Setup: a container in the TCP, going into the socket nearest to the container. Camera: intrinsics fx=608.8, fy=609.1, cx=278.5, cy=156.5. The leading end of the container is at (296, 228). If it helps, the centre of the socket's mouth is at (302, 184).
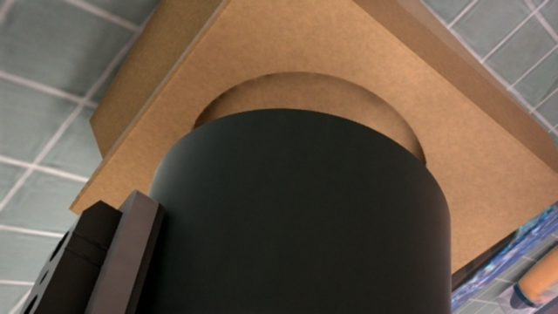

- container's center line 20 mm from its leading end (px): (285, 292)
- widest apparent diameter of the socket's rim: 247 px
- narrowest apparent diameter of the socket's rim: 201 px
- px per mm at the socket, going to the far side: 2.6
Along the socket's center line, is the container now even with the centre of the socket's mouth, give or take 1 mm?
no
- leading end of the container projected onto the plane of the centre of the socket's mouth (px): (309, 153)
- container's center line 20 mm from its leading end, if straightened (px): (286, 283)
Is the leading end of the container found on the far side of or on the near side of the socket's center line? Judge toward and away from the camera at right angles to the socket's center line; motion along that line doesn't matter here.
near side
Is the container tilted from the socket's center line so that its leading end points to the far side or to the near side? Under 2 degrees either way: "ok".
near side
